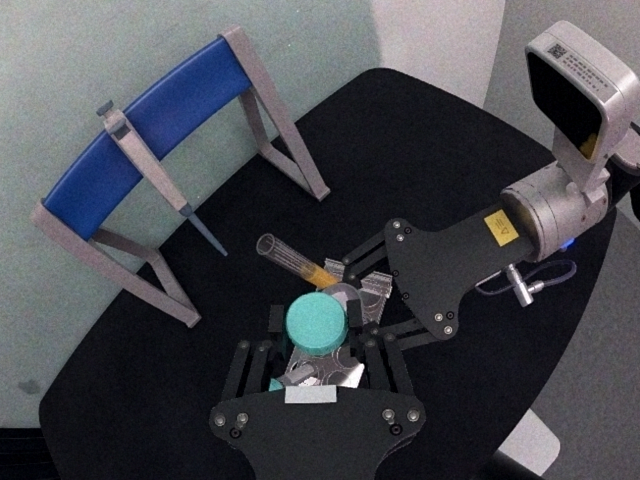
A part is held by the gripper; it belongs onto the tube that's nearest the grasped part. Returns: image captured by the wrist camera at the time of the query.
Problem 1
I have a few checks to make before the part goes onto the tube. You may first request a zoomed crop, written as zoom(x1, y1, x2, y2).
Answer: zoom(220, 250, 390, 420)
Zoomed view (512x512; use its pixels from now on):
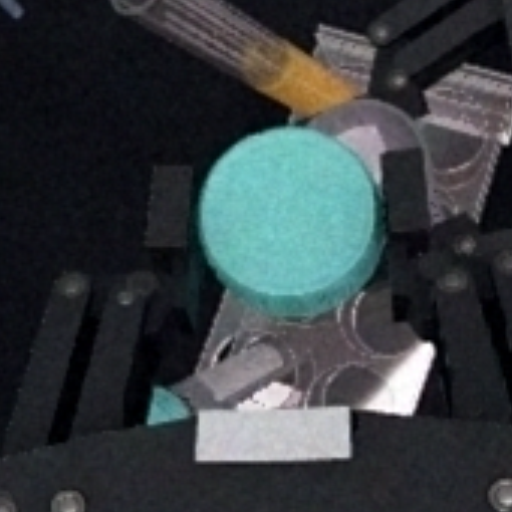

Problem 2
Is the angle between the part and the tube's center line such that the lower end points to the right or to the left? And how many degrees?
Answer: 6° left

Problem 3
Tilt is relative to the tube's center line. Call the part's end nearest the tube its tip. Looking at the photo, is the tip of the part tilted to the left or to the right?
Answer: To the left.

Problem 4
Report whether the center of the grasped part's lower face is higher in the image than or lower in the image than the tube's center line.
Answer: Lower

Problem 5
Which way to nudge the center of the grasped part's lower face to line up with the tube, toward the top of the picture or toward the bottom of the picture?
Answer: Up

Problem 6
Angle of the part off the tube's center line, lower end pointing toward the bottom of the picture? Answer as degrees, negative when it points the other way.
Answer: 6

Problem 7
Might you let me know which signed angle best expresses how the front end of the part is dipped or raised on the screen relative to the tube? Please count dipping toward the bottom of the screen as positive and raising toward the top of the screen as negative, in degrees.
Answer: +6°

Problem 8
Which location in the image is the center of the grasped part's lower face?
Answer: (294, 229)

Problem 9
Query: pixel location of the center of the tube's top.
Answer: (359, 166)

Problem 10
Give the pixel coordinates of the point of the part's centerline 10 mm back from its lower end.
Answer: (289, 216)

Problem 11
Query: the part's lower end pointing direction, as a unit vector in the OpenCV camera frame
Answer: [0.08, 0.52, 0.85]

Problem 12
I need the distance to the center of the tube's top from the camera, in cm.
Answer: 17.6 cm

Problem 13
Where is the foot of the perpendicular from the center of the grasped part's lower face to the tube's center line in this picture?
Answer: (355, 159)

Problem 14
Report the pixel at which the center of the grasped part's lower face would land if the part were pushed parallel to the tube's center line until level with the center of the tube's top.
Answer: (300, 233)
